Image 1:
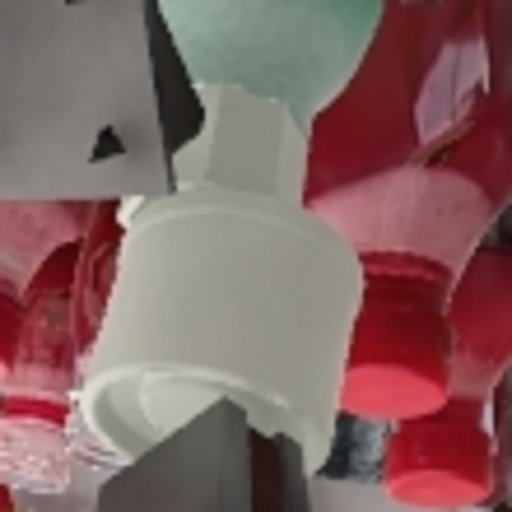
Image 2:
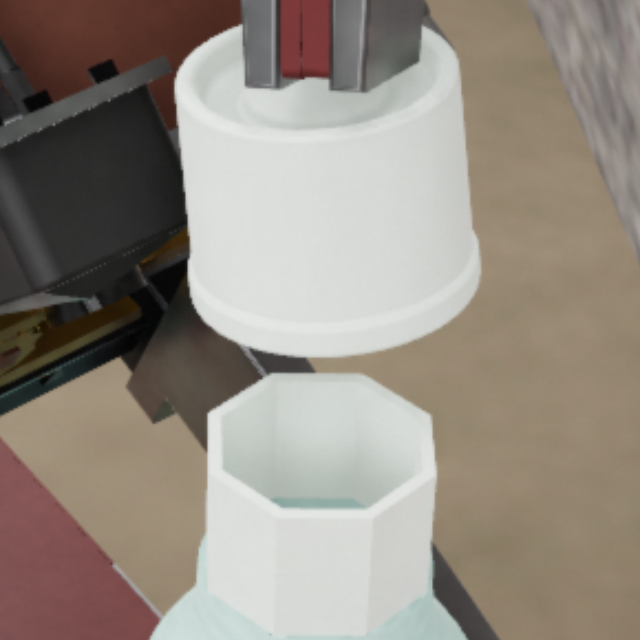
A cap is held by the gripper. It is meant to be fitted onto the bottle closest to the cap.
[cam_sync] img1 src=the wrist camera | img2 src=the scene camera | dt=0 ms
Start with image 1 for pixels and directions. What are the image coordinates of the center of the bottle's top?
[206, 229]
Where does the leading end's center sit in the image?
[244, 261]
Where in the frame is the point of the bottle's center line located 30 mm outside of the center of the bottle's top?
[171, 424]
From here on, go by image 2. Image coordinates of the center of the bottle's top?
[321, 443]
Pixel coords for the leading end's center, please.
[336, 289]
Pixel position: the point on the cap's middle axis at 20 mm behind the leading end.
[321, 122]
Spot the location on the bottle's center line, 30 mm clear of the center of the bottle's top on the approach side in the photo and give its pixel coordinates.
[330, 212]
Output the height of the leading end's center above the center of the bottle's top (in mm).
11 mm
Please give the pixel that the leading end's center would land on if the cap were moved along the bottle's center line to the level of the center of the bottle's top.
[333, 367]
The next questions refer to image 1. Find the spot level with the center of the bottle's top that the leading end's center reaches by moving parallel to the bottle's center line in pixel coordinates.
[254, 192]
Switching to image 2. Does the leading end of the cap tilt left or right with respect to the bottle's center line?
right
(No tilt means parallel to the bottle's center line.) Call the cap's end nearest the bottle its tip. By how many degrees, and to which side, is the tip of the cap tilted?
6.6° to the right
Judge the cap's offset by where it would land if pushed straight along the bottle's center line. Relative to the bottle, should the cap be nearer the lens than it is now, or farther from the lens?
Nearer
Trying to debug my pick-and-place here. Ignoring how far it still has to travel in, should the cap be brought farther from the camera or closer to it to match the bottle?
Closer
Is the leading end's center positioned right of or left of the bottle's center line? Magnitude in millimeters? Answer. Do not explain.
right, 1 mm
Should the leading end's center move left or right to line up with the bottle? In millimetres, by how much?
left, 1 mm
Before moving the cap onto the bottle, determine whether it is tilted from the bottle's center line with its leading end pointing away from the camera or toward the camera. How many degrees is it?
toward, 6.1°
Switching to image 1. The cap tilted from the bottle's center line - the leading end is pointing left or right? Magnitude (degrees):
right, 3.9°
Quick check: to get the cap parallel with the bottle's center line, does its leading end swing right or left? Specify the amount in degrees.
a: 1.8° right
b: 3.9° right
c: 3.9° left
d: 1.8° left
c
